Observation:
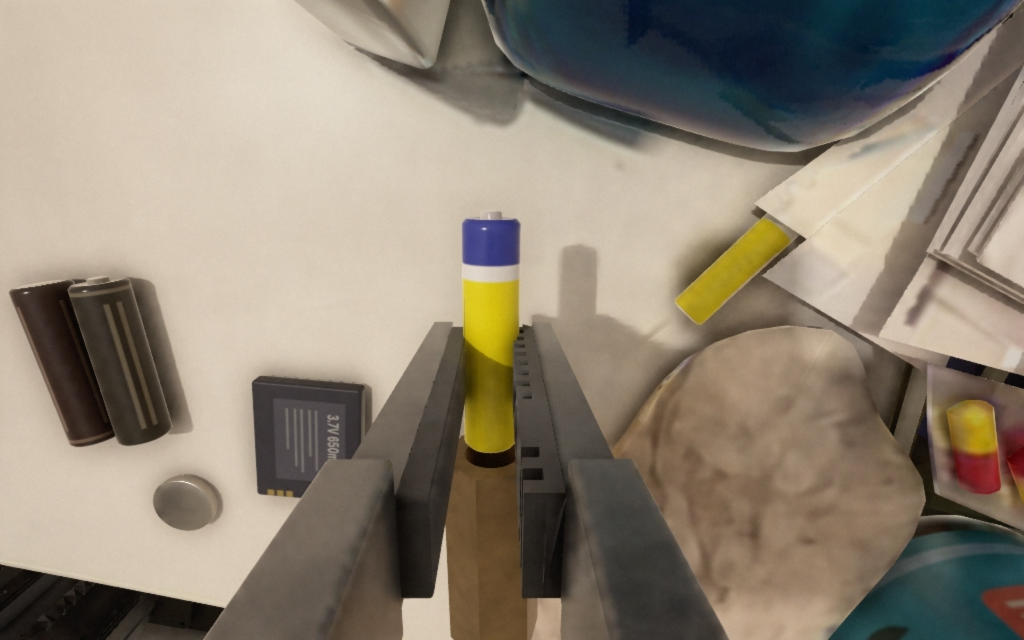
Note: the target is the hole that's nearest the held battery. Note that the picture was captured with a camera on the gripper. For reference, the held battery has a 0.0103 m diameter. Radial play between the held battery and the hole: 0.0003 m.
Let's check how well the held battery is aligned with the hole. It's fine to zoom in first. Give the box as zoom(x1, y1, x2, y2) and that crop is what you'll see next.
zoom(320, 230, 600, 510)
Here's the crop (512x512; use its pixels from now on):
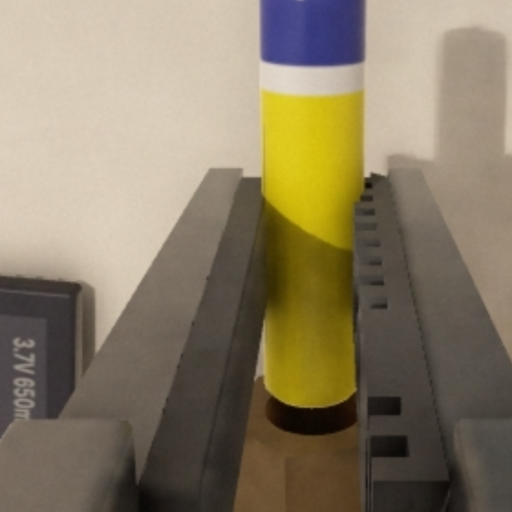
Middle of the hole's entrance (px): (314, 407)
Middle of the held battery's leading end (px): (312, 388)
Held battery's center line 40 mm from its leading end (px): (312, 10)
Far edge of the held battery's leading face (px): (312, 365)
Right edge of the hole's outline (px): (364, 406)
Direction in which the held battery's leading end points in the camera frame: [-0.01, 0.97, 0.26]
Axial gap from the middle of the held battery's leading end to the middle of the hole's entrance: 3.5 mm
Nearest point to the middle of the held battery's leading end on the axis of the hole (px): (314, 379)
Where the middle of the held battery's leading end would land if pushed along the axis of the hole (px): (313, 417)

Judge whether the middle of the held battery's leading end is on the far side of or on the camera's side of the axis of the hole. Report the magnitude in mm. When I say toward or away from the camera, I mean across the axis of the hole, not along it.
Camera's side, 2.0 mm

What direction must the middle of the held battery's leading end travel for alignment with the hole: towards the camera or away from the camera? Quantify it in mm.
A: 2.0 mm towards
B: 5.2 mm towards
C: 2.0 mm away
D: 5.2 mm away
C

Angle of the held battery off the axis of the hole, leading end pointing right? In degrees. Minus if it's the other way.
-1

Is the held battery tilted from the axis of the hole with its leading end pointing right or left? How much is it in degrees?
Left, 1°

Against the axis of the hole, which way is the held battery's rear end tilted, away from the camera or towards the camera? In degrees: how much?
Away, 1°
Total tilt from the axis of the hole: 1°
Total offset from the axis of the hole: 2.0 mm
